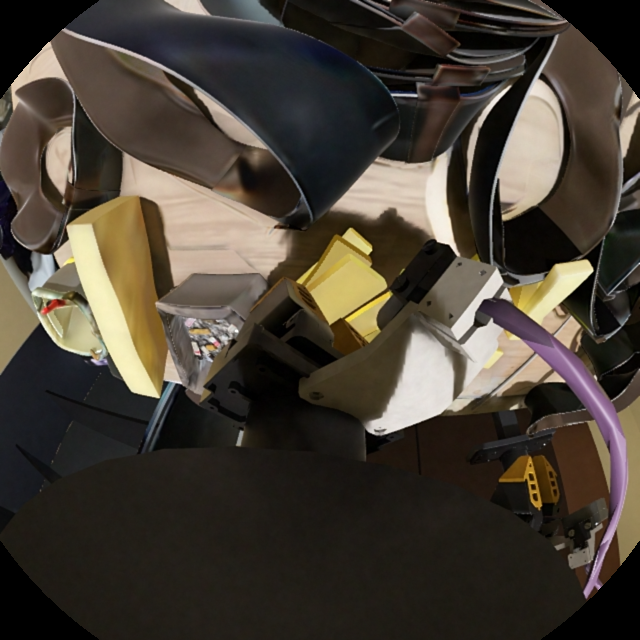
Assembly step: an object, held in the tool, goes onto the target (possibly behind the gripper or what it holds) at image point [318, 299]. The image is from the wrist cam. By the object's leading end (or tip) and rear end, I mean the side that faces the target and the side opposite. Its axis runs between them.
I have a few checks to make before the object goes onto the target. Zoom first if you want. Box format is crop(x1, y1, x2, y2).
crop(260, 200, 430, 370)
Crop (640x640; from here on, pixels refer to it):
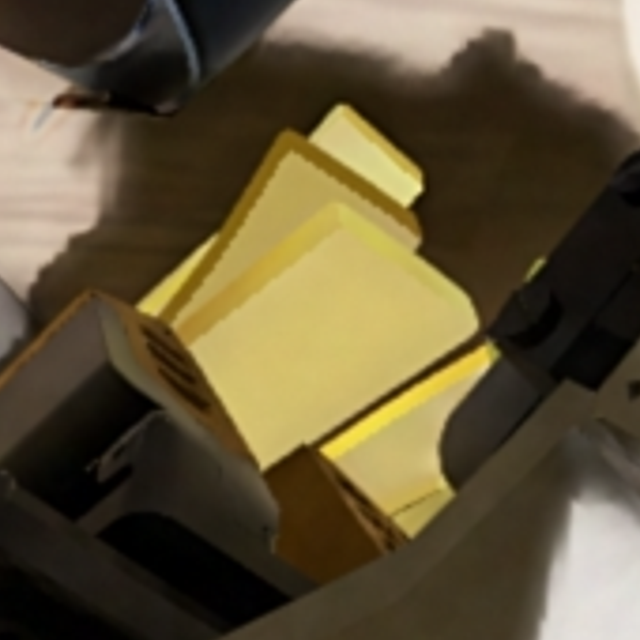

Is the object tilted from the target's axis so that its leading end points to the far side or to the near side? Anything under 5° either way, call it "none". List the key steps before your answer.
If it were straight, the object would be seen about 38° from end-on
It's seen about 39° from end-on
Its rear end leans 39 - 38 = 1° to the far side, so its leading end points to the near side
=> none

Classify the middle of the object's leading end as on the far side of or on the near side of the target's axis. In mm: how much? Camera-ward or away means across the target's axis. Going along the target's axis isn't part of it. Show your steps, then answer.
Leading end at [217, 388], target at [218, 373]
Gap along the axis ≈ 8.4 mm
Pushed straight on, it lands at [221, 363]
Its miss has a component of 11.0 px to the near side
Scale that way ≈ 3.98 px/mm
Offset = 11.0 / 3.98 = 2.8 mm
=> 2.8 mm to the near side
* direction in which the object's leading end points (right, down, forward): [0.11, -0.67, 0.74]
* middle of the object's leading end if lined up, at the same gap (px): [213, 399]
